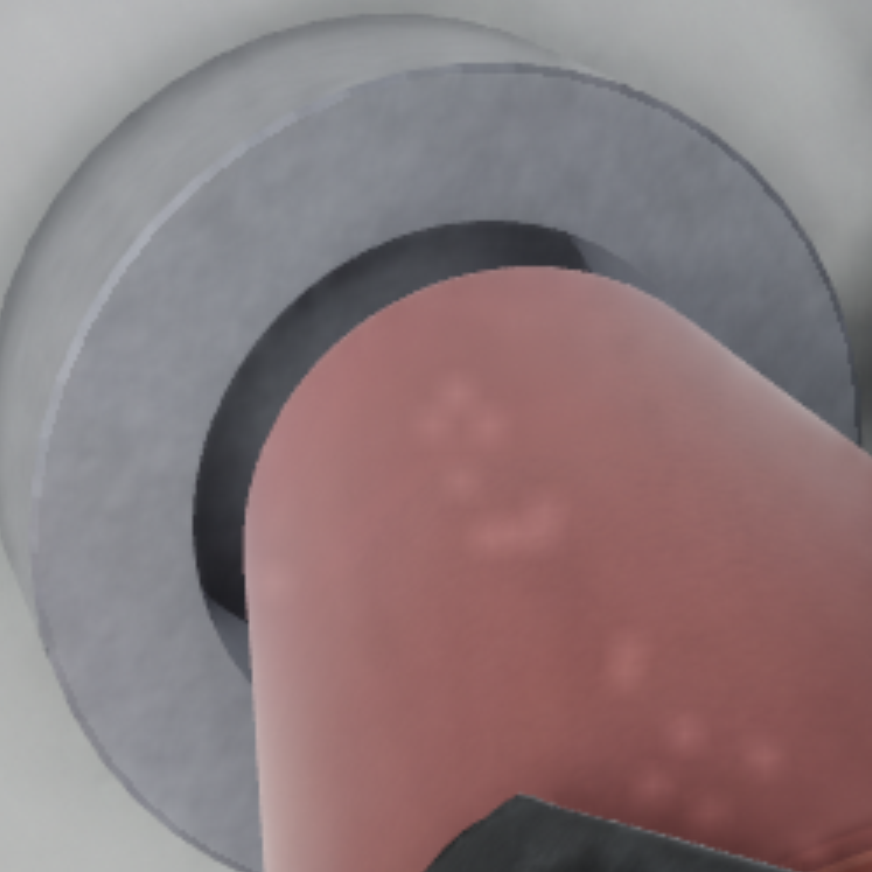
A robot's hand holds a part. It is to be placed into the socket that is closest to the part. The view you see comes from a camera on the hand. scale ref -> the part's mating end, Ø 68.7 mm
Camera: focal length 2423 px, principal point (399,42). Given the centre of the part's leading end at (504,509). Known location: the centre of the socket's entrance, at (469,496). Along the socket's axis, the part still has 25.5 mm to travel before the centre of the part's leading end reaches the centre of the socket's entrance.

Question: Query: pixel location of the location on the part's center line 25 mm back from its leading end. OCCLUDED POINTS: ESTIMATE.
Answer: (561,615)

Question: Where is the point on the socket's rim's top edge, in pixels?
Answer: (470,221)

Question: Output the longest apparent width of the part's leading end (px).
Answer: 527 px

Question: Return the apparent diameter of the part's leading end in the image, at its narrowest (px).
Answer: 462 px

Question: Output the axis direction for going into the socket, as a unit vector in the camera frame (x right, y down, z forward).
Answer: [-0.30, -0.16, 0.94]

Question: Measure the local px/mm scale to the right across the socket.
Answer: 7.6

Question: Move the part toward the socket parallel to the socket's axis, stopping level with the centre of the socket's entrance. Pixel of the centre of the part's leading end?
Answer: (434,440)

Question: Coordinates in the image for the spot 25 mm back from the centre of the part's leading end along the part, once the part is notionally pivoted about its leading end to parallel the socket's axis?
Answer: (584,591)

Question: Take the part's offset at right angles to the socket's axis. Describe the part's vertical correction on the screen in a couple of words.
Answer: Move it down

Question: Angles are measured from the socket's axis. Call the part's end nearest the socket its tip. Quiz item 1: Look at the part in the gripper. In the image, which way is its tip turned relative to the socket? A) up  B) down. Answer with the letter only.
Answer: A

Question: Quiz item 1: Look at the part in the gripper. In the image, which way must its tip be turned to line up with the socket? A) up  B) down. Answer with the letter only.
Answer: B

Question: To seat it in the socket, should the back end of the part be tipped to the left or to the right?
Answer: right

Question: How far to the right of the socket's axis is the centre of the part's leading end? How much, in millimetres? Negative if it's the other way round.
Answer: -4.6

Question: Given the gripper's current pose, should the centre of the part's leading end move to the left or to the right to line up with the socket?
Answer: right
